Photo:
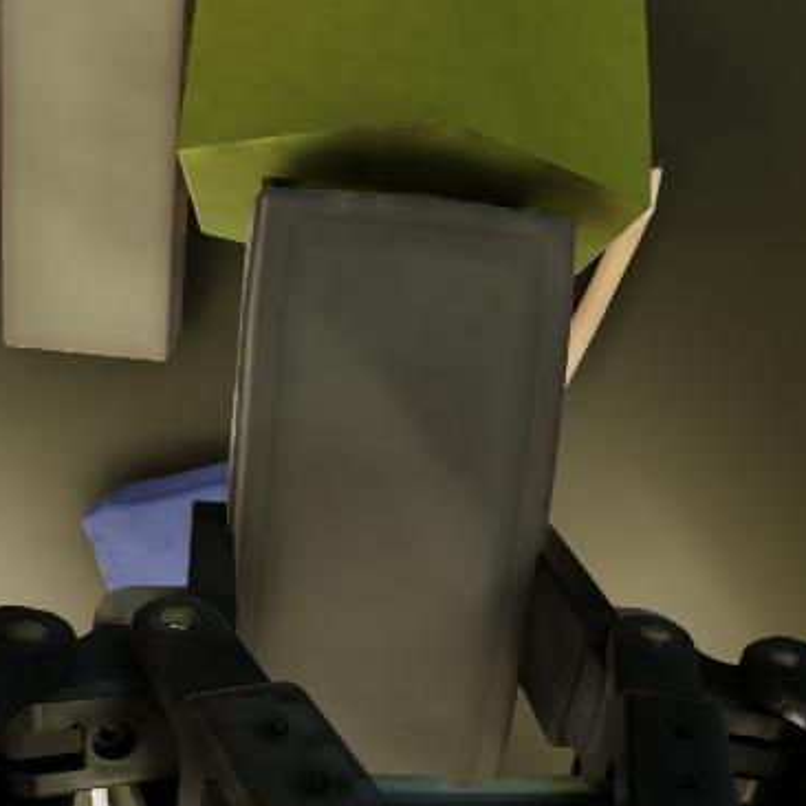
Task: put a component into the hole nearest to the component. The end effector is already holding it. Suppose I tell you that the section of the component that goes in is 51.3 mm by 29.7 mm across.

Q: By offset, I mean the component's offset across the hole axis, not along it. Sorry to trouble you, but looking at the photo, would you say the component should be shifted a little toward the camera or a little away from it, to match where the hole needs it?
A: away
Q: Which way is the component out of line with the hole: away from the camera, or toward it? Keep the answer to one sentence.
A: It is out of line toward the camera.
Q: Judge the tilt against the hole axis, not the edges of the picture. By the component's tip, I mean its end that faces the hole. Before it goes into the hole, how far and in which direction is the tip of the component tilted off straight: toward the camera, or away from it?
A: 14° toward the camera
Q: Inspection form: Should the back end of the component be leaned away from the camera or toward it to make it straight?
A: The back end should be leaned 14° toward the camera.
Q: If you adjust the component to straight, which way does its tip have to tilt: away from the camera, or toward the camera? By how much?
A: Away from the camera, 14 degrees
